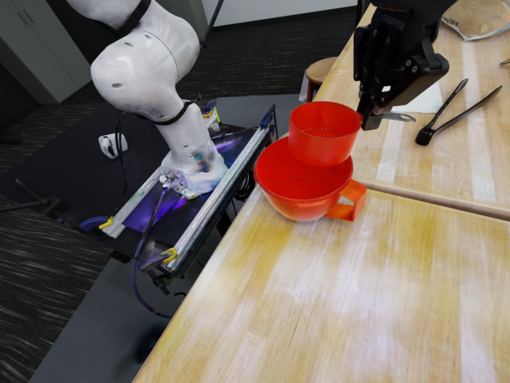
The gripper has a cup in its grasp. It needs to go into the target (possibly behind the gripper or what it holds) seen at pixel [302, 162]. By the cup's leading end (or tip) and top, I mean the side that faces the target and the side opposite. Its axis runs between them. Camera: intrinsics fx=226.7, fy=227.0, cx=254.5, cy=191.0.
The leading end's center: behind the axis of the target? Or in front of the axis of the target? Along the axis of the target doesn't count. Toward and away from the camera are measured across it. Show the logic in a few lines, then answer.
Leading end at (319, 146), target at (302, 162)
Gap along the axis ≈ 16.6 mm
Pushed straight in, it lands at (318, 155)
Its miss has a component of 7.3 px away from the viewer
Scale that way ≈ 0.47 px/mm
Offset = 7.3 / 0.47 = 15.5 mm
=> behind

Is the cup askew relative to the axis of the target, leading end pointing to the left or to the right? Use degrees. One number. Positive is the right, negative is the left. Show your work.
Leading end at (319, 146)
30 mm back along its center line: (322, 127)
If it were straight, that would be at (319, 128)
The difference has a component of 2.9 px to the right
At about 0.79 px/mm, that's 2.9 / 0.79 = 3.7 mm
Its top leans asin(3.7 / 30) = 7° that way, so its leading end points to the left
=> -7

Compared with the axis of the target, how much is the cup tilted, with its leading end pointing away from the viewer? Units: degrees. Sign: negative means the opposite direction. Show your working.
If it were straight, the cup would be seen about 50° from end-on
It's seen about 53° from end-on
Its top leans 53 - 50 = 3° away from the viewer, so its leading end points toward the viewer
=> -3

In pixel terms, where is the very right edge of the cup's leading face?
(350, 148)

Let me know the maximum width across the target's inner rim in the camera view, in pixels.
94 px

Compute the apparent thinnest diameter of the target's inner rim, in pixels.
65 px

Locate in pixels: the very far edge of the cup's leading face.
(318, 129)

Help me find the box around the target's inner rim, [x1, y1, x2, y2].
[257, 134, 351, 199]

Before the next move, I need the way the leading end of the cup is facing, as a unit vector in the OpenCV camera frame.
[0.05, 0.66, 0.75]

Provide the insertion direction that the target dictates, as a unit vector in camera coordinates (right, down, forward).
[0.17, 0.63, 0.75]
